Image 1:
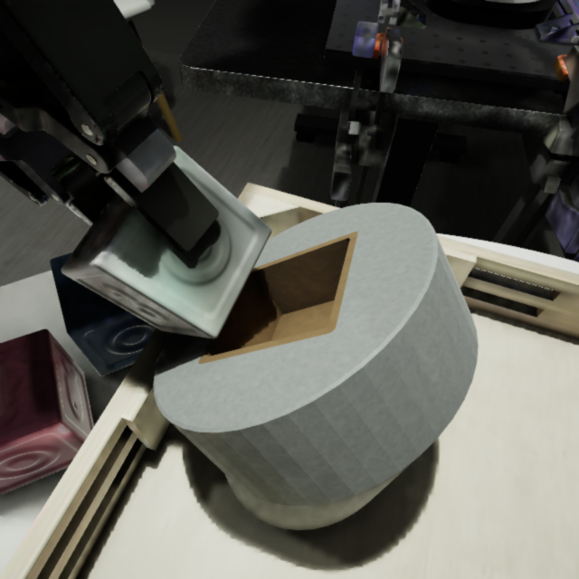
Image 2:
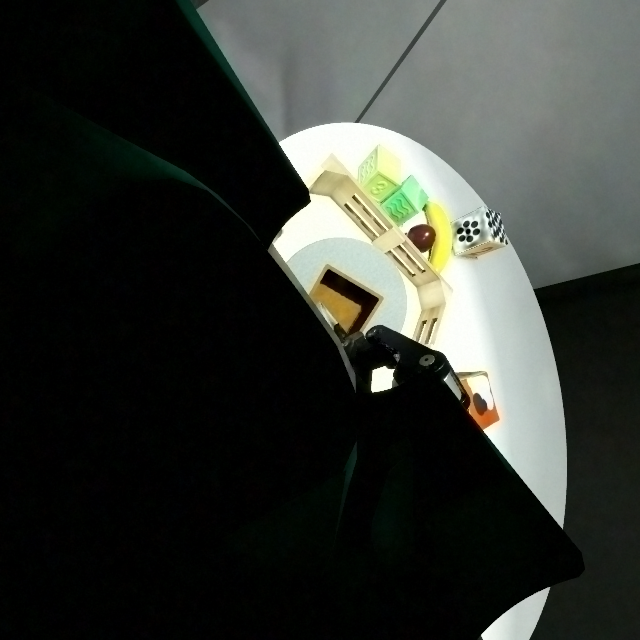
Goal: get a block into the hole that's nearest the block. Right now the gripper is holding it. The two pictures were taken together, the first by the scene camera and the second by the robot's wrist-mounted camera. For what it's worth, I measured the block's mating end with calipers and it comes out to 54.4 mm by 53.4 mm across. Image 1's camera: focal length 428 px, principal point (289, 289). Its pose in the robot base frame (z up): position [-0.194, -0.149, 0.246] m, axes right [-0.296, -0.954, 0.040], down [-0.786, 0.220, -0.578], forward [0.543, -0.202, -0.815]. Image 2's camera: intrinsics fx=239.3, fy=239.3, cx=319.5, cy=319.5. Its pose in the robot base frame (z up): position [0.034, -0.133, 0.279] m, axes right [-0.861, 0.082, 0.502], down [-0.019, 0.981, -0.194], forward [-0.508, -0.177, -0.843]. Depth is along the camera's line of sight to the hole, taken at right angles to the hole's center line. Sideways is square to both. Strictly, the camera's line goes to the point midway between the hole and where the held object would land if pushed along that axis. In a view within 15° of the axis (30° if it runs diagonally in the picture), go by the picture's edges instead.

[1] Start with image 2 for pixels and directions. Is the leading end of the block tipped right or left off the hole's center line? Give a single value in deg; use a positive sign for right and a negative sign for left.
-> -7
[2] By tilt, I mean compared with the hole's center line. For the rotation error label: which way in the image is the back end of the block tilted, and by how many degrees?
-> Right, 7°
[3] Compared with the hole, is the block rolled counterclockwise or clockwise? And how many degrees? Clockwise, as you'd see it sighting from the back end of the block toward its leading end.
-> clockwise, 24 deg
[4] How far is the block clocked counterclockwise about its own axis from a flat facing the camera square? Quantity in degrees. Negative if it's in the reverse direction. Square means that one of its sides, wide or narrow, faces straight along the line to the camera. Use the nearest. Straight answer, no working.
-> 26
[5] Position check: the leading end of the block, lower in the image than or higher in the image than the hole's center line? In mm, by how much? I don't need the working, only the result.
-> lower, 24.2 mm
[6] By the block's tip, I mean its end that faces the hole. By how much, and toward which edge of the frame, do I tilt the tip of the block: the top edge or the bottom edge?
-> 14° toward the bottom edge
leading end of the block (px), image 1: (215, 283)
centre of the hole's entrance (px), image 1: (281, 294)
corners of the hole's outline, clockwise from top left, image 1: (250, 272), (350, 237), (327, 326), (206, 357)
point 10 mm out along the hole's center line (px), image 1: (268, 276)
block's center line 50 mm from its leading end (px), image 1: (121, 217)
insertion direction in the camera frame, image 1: [0.50, 0.73, 0.46]
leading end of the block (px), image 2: (313, 337)
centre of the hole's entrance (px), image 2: (338, 309)
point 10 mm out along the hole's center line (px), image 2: (339, 311)
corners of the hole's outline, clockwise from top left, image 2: (327, 268), (379, 298), (348, 347), (298, 319)
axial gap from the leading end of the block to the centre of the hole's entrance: 10.6 mm
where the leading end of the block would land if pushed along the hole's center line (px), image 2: (313, 333)
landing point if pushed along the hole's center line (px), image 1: (228, 300)
